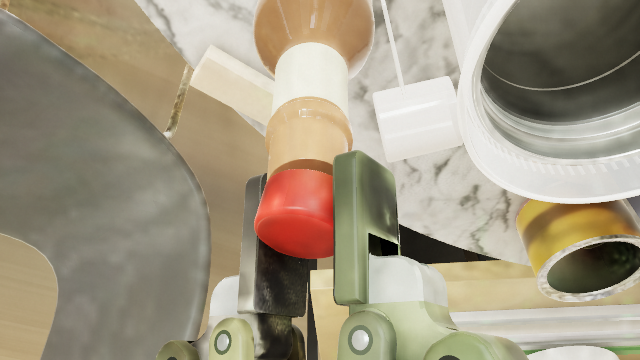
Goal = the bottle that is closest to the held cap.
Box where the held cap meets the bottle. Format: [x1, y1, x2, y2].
[230, 140, 380, 290]
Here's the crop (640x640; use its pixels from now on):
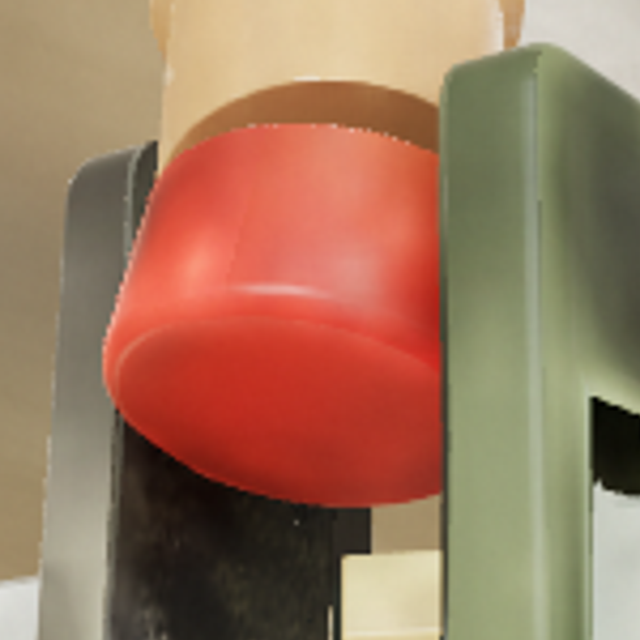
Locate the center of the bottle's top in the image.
(332, 211)
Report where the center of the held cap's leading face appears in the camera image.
(340, 244)
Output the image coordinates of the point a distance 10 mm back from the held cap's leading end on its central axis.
(316, 383)
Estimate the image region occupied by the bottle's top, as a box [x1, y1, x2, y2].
[156, 80, 508, 325]
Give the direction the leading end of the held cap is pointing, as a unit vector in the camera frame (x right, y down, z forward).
[0.13, -0.81, 0.57]
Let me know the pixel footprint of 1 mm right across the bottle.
15.8
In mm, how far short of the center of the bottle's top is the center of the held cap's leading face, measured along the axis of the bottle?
3 mm
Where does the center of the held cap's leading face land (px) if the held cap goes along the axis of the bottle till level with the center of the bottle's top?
(340, 210)
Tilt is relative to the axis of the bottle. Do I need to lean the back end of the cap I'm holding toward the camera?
Yes.
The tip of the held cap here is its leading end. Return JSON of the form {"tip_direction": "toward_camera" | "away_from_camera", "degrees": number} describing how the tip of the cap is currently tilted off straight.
{"tip_direction": "toward_camera", "degrees": 10}
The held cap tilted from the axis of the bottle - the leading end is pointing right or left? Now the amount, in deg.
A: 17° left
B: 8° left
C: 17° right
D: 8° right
D
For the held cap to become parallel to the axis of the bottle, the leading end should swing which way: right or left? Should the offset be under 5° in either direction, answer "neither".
left
